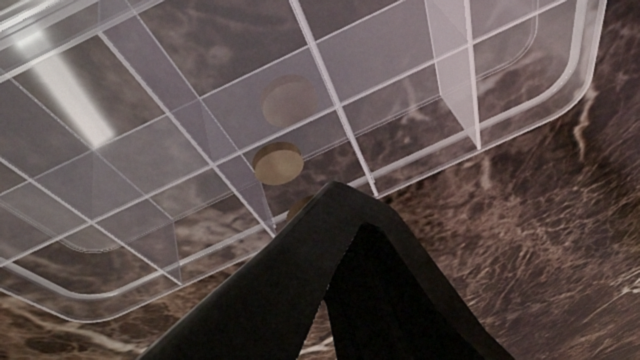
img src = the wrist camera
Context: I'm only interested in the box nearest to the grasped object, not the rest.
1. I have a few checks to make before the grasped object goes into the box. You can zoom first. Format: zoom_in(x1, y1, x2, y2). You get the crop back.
zoom_in(160, 30, 440, 310)
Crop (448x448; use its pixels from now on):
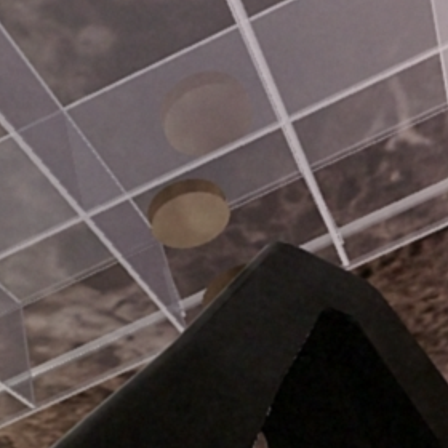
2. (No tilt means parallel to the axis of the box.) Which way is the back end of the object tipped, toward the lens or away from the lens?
Toward the lens
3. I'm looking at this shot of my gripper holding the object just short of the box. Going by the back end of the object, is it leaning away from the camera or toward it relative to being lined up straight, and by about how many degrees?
Toward the camera, 4.3°
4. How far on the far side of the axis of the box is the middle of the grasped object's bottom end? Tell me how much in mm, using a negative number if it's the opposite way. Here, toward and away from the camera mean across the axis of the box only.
6.0
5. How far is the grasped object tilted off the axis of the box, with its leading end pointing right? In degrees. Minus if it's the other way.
0.7
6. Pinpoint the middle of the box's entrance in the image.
(231, 244)
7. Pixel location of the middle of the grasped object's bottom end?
(244, 286)
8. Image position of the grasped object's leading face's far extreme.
(253, 312)
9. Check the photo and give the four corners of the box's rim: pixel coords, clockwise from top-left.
(89, 217), (284, 125), (344, 266), (190, 336)
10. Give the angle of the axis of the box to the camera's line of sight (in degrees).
51.1
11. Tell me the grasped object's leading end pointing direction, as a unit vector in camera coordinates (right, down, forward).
[-0.26, -0.69, 0.68]
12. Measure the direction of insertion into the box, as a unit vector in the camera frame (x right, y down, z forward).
[-0.29, -0.73, 0.62]
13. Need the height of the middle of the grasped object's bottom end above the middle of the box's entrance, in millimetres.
2.5
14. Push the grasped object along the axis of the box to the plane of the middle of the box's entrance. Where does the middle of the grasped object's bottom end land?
(238, 272)
